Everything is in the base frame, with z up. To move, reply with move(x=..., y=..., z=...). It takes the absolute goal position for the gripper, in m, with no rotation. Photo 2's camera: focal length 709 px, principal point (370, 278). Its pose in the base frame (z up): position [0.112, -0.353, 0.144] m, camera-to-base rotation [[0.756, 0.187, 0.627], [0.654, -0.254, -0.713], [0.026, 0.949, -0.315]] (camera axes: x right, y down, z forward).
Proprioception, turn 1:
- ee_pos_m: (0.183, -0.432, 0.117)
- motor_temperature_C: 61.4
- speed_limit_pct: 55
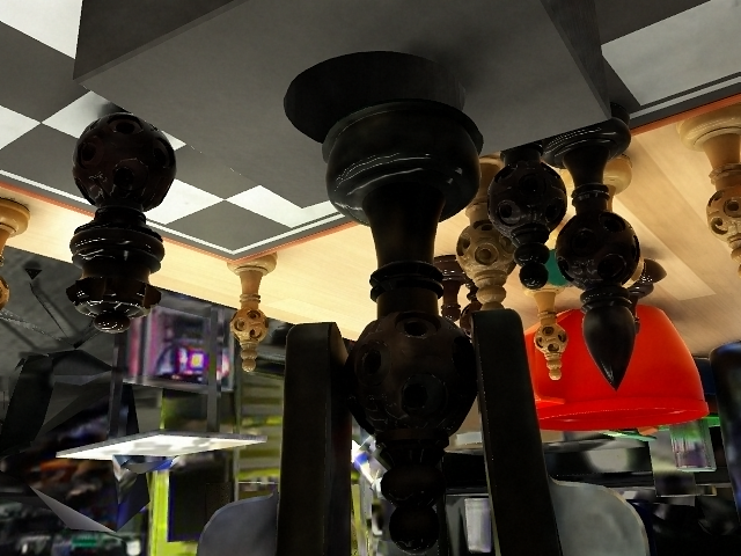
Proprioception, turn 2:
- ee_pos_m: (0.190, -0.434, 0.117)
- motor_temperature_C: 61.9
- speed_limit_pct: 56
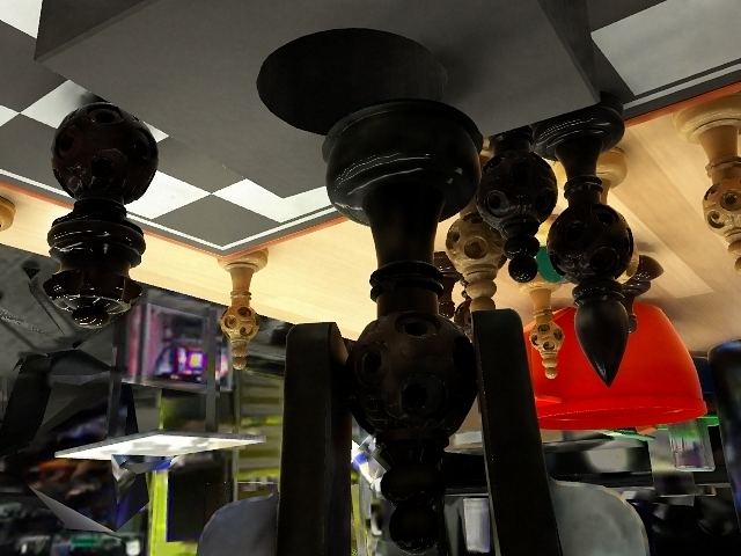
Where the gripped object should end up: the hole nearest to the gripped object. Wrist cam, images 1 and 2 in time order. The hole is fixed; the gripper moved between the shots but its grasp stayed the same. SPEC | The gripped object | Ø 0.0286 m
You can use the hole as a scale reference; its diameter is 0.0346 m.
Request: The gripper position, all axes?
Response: (0.190, -0.434, 0.117)
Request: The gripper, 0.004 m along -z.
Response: move(x=0.190, y=-0.434, z=0.113)
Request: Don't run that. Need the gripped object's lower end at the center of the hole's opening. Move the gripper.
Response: move(x=0.183, y=-0.439, z=0.105)
